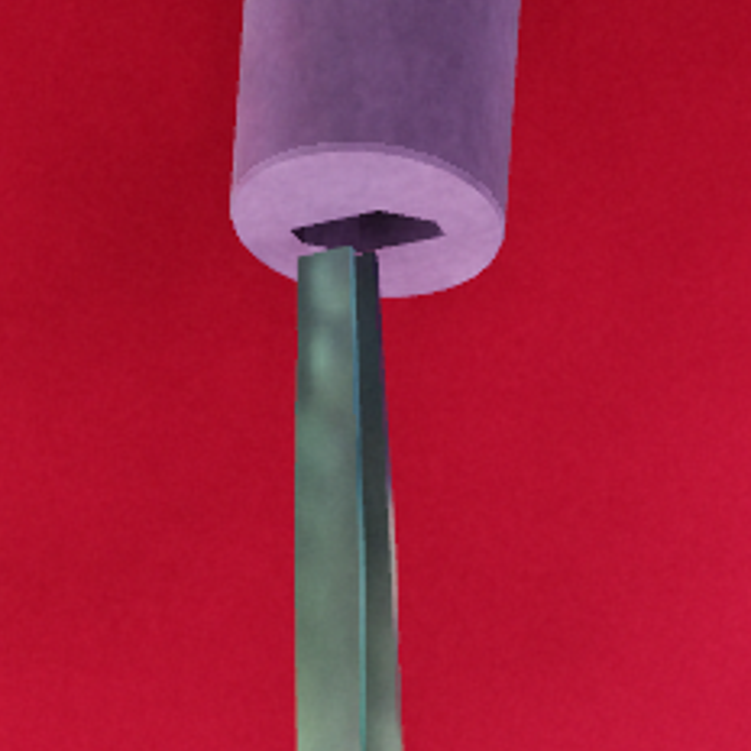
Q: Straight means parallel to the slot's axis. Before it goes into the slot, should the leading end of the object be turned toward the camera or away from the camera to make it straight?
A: away
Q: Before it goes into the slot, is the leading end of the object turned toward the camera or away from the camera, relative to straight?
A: toward
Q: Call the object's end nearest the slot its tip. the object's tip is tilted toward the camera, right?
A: yes
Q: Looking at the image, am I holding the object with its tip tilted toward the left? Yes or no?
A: Yes
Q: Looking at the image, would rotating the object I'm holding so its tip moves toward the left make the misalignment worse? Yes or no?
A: Yes
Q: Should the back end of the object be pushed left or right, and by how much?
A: Left, 5°
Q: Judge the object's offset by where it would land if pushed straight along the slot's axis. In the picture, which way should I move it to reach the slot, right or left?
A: right
